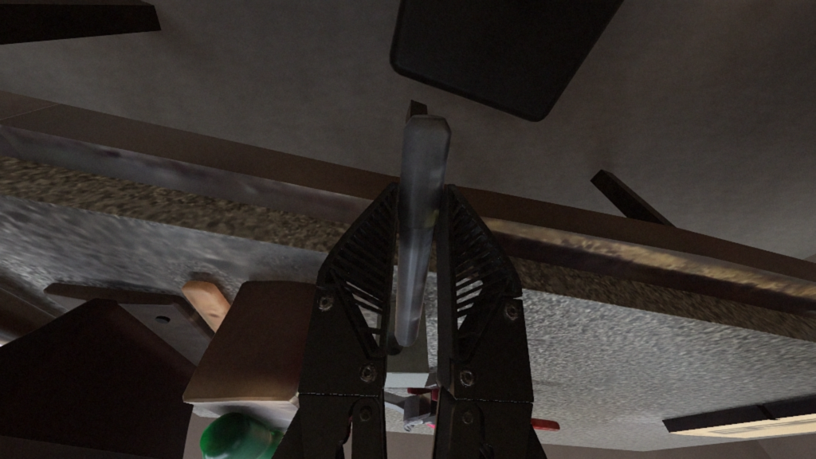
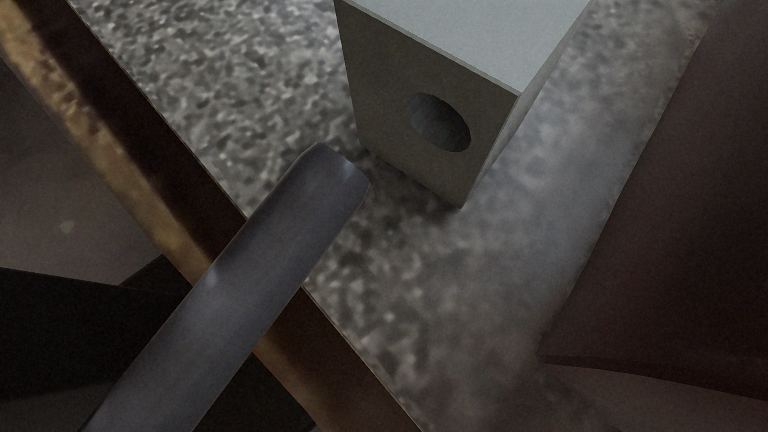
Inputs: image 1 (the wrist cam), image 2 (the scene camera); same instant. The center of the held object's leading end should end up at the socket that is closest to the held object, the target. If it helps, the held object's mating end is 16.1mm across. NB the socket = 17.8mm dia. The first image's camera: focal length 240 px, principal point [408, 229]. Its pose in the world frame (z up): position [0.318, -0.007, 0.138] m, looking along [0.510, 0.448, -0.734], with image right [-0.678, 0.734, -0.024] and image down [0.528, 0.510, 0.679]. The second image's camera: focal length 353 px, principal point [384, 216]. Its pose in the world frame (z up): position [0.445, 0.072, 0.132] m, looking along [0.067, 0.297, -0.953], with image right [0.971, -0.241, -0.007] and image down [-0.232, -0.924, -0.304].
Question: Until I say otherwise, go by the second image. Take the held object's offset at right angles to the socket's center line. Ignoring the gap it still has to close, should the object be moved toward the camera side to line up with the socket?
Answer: No
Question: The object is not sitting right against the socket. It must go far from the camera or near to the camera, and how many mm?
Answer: Far from the camera, by 1 mm.
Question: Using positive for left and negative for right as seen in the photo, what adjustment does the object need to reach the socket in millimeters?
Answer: -10 mm
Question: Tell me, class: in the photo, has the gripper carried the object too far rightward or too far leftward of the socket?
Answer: It has carried it too far leftward.
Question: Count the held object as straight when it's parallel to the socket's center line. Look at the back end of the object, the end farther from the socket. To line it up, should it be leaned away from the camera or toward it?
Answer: Toward it
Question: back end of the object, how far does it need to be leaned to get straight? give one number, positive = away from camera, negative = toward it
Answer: -7°
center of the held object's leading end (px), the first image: [405, 337]
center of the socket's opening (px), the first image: [392, 343]
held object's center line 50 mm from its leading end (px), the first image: [410, 289]
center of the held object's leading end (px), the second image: [343, 163]
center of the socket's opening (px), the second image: [436, 124]
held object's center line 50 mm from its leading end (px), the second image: [185, 368]
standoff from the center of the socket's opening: 21 mm
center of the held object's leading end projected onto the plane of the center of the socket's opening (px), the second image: [404, 92]
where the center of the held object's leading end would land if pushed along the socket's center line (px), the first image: [404, 349]
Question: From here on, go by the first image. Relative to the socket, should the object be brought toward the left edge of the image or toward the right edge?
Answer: It should be brought toward the left edge.
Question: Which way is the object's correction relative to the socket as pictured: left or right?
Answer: Left
